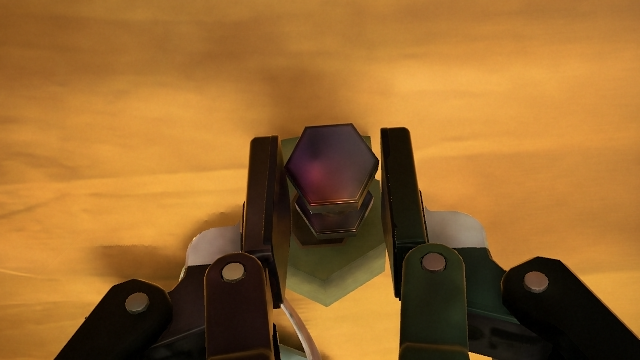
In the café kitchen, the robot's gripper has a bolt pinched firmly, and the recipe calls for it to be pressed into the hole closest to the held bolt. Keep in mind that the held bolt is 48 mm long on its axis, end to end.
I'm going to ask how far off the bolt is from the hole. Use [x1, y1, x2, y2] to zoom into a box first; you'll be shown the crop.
[220, 0, 530, 310]
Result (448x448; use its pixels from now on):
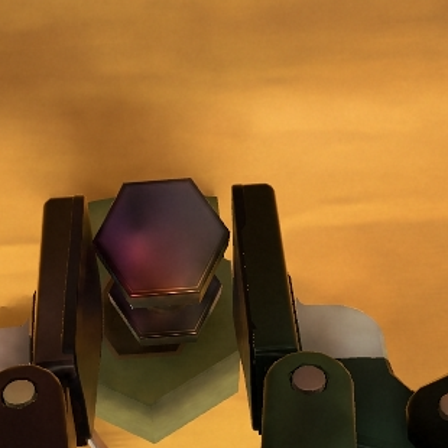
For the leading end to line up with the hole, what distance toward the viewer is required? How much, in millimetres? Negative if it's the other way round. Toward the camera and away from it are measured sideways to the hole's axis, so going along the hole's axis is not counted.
0
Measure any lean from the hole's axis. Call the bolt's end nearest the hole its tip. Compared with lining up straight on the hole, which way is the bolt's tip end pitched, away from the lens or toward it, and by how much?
Away from the lens, 18°
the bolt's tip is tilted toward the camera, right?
no
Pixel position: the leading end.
(165, 298)
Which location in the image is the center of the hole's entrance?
(145, 309)
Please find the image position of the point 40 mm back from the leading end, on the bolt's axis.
(162, 248)
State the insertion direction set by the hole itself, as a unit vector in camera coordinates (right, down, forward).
[0.05, 0.53, 0.85]
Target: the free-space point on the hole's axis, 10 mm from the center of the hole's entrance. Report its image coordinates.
(142, 285)
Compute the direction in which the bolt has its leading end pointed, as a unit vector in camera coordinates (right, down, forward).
[0.04, 0.25, 0.97]
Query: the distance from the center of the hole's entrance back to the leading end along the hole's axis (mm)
3 mm
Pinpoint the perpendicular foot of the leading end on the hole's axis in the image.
(144, 302)
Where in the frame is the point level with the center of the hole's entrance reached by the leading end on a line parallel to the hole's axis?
(166, 306)
